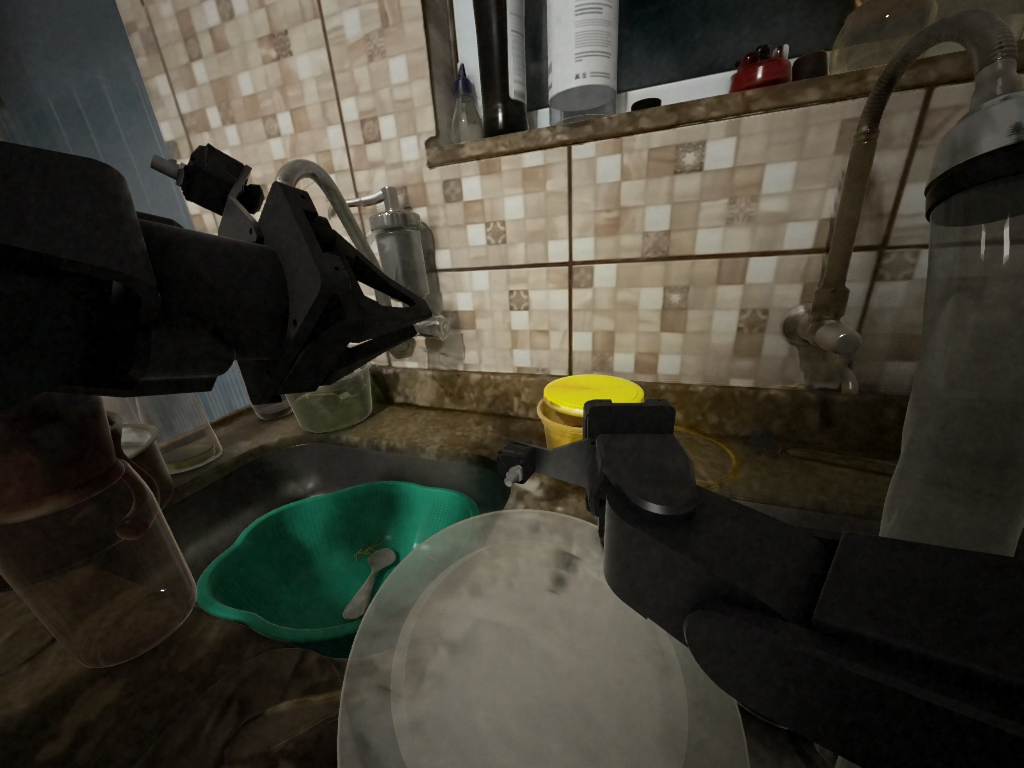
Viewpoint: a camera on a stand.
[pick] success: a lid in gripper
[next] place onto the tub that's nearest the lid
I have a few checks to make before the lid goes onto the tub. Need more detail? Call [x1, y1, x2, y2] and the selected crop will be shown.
[480, 330, 690, 540]
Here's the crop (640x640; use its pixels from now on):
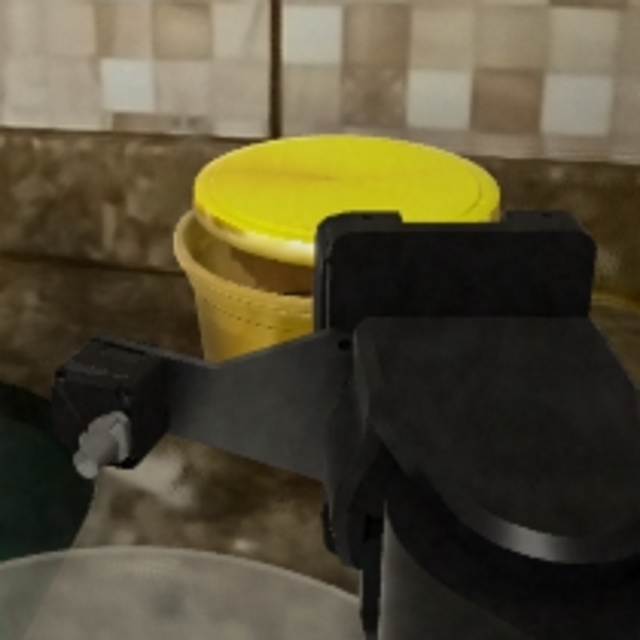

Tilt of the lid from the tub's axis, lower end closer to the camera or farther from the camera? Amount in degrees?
Closer, 0.7 degrees

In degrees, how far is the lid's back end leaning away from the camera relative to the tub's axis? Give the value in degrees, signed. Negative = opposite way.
0.7

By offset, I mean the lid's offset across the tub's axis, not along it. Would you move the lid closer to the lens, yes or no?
Yes

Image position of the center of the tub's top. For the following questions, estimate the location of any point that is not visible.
(320,232)

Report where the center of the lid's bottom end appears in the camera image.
(342,204)

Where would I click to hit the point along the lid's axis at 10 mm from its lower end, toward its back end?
(342,180)

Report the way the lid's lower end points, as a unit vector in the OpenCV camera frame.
[0.06, 0.94, 0.35]

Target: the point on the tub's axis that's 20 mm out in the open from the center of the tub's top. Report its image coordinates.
(320,184)

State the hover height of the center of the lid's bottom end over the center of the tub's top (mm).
6.2 mm

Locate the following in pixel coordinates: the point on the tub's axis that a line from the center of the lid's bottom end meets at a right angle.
(320,217)

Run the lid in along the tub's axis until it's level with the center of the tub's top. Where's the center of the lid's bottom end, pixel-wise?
(341,218)
